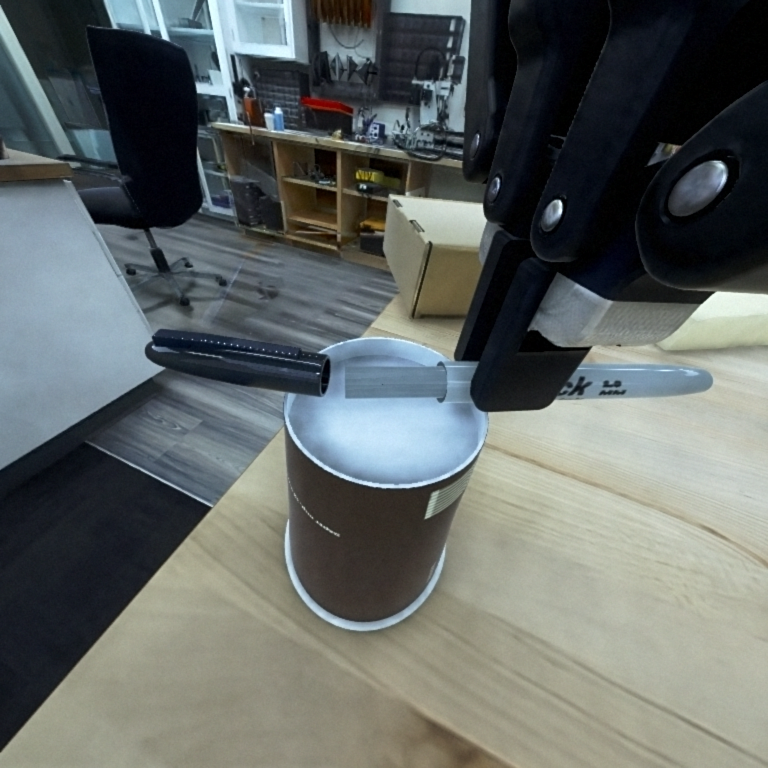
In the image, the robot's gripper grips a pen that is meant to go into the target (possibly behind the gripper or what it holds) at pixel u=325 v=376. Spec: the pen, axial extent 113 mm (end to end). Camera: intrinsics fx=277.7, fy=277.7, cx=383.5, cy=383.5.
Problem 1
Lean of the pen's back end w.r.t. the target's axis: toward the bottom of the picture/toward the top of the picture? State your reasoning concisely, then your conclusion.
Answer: Leading end at [345, 382]
50 mm back along its center line: [517, 381]
If it were straight, that would be at [528, 409]
The difference has a component of 27.2 px toward the top of the picture
At about 3.55 px/mm, that's 27.2 / 3.55 = 7.7 mm
Its back end leans asin(7.7 / 50) = 9° that way, so its leading end points toward the bottom of the picture
Final answer: up

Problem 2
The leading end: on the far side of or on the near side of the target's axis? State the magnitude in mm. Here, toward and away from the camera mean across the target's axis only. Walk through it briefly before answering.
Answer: Leading end at [345, 382], target at [325, 376]
Gap along the axis ≈ 6.3 mm
Pushed straight in, it lands at [322, 379]
Its miss has a component of 3.0 px to the near side
Scale that way ≈ 0.83 px/mm
Offset = 3.0 / 0.83 = 3.6 mm
Final answer: 3.6 mm to the near side

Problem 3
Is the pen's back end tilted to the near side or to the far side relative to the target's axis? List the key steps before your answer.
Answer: If it were straight, the pen would be seen about 81° from end-on
It's seen about 89° from end-on
Its back end leans 89 - 81 = 8° to the far side, so its leading end points to the near side
Final answer: far side

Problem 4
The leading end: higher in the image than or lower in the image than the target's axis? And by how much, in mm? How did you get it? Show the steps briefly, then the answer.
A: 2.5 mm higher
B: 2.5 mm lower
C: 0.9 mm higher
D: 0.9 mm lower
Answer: Leading end at [345, 382], target at [325, 376]
Gap along the axis ≈ 6.3 mm
Pushed straight in, it lands at [322, 379]
Its miss has a component of 3.4 px toward the bottom of the picture
Scale that way ≈ 3.59 px/mm
Offset = 3.4 / 3.59 = 0.9 mm
Final answer: D

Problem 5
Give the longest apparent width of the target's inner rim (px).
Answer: 36

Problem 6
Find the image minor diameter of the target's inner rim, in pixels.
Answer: 8

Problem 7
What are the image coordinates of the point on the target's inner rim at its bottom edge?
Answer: [323, 394]

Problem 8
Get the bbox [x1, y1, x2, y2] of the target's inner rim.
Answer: [320, 358, 330, 394]

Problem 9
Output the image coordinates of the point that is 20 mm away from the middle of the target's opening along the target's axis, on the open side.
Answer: [395, 386]

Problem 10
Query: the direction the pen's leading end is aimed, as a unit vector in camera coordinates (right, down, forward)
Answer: [-0.99, 0.01, -0.12]
